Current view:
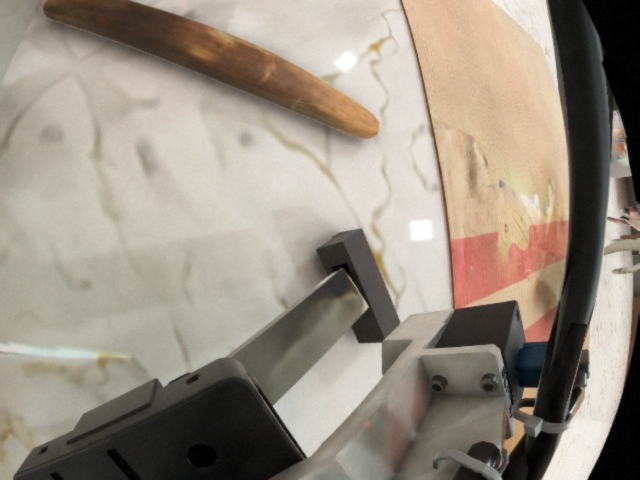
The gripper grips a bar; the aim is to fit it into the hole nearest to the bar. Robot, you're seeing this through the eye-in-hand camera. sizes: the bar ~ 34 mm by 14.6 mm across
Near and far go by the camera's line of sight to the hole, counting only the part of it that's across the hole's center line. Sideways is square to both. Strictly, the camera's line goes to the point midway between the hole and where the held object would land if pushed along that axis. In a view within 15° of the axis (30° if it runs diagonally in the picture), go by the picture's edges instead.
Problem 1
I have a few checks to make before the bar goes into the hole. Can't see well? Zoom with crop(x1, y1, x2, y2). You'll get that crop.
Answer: crop(190, 170, 430, 410)
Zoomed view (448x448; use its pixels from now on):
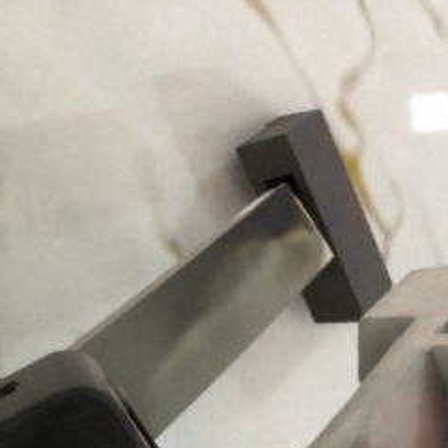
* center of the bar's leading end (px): (298, 224)
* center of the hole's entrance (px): (294, 214)
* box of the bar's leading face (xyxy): [262, 181, 334, 264]
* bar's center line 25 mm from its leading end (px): (262, 258)
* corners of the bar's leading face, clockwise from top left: (262, 193), (287, 181), (334, 255), (308, 264)
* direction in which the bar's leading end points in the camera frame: [0.58, -0.37, 0.72]
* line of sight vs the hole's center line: 43.3°
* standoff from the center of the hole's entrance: 14.0 mm
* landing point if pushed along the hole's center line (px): (315, 208)
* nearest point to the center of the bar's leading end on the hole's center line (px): (276, 230)

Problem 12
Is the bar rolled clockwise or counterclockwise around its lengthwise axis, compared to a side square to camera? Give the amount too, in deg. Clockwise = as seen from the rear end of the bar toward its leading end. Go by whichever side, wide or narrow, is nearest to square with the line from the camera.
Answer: 14.8° clockwise

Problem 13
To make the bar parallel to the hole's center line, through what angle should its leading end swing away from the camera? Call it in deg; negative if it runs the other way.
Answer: +1.3

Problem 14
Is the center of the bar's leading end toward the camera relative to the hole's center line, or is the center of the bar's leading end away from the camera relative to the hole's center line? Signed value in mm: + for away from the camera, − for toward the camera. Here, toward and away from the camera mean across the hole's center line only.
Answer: -11.3

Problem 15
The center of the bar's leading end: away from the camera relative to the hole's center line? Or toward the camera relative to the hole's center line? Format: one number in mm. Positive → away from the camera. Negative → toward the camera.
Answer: -11.3

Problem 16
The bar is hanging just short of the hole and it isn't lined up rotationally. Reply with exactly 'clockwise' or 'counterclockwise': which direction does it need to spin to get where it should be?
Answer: clockwise
